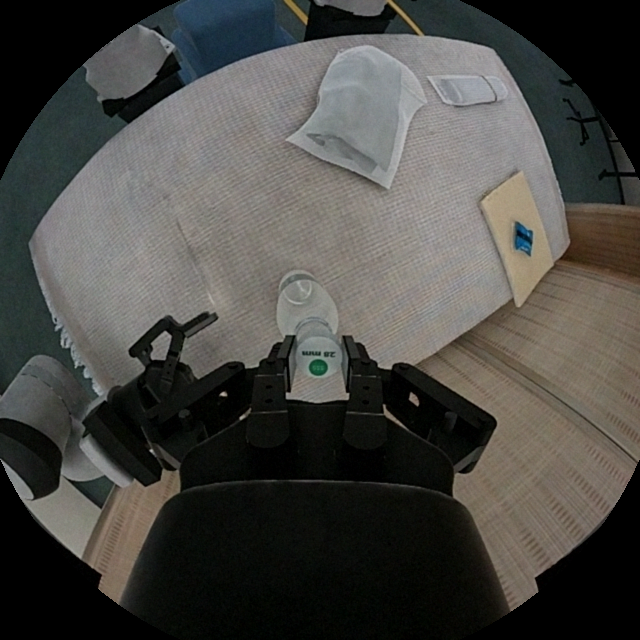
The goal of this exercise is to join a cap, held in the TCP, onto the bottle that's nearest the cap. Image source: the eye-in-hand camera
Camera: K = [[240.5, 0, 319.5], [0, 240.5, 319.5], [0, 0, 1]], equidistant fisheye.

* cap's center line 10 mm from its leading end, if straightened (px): (321, 355)
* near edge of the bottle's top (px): (310, 328)
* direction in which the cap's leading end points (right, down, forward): [0.00, -0.28, 0.96]
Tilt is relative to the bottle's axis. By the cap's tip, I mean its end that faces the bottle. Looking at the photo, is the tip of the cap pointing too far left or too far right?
It's pointing too far right.
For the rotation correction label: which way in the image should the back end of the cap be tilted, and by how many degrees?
Right, 8°
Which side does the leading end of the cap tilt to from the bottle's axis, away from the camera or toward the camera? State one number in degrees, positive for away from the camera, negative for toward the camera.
+3
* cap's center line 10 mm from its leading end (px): (318, 355)
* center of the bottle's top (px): (315, 343)
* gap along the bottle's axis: 15.8 mm
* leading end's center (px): (318, 349)
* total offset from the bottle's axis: 2.3 mm
